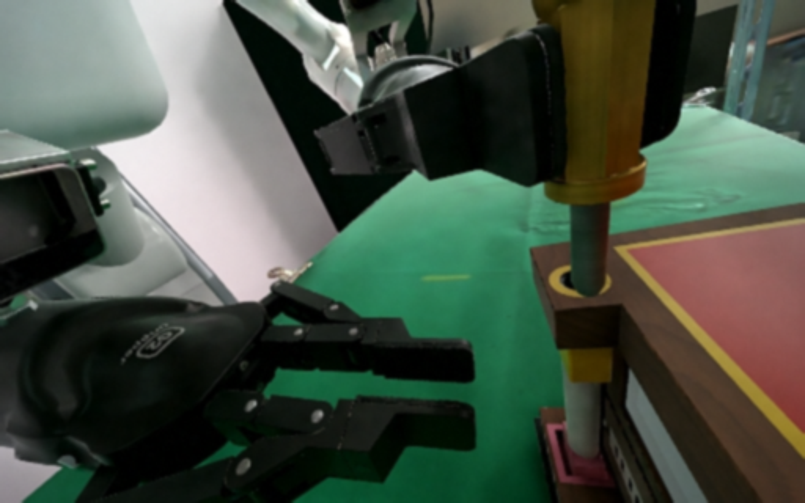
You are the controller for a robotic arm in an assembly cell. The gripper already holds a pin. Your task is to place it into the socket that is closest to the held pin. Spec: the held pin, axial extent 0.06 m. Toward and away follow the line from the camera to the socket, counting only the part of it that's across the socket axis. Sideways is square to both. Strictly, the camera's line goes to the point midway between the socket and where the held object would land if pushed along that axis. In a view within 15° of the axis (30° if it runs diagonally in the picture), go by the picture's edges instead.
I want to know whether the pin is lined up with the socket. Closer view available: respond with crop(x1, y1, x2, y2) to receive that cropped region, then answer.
crop(490, 190, 750, 450)
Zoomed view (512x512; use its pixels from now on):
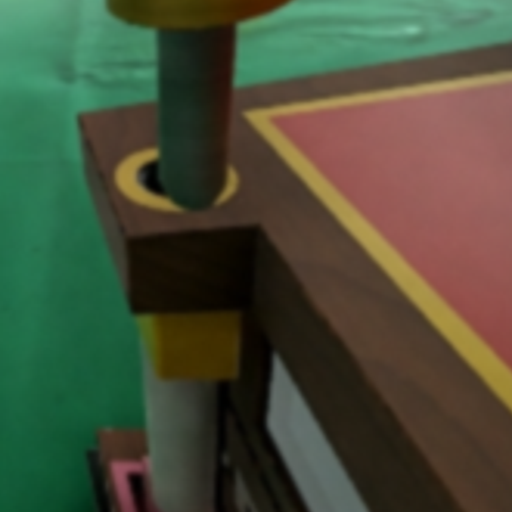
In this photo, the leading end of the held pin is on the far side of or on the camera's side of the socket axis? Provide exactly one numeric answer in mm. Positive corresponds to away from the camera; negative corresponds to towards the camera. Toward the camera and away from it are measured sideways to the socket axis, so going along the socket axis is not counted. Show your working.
Lower end at (191, 199), socket at (173, 176)
Gap along the axis ≈ 4.6 mm
Pushed straight in, it lands at (192, 230)
Its miss has a component of 52.9 px towards the camera
Scale that way ≈ 5.45 px/mm
Offset = 52.9 / 5.45 = 9.7 mm
Answer: -9.7
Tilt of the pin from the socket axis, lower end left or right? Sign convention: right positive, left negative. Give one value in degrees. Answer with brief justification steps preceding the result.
Lower end at (191, 199)
20 mm back along its center line: (195, 35)
If it were straight, that would be at (190, 33)
The difference has a component of 4.3 px right
At about 13.38 px/mm, that's 4.3 / 13.38 = 0.3 mm
Its top leans asin(0.3 / 20) = 1° that way, so its lower end points left
Answer: -1
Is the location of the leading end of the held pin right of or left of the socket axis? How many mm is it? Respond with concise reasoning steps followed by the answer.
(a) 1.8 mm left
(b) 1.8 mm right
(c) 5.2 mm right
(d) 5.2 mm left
Lower end at (191, 199), socket at (173, 176)
Gap along the axis ≈ 4.6 mm
Pushed straight in, it lands at (192, 230)
Its miss has a component of 18.0 px right
Scale that way ≈ 10.04 px/mm
Offset = 18.0 / 10.04 = 1.8 mm
Answer: b
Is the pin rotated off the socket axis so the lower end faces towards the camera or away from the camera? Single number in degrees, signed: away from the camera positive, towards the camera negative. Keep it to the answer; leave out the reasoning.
1
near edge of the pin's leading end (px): (192, 215)
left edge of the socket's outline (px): (139, 175)
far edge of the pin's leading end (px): (191, 184)
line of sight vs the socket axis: 52 degrees
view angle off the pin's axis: 48 degrees
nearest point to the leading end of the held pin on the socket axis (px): (172, 147)
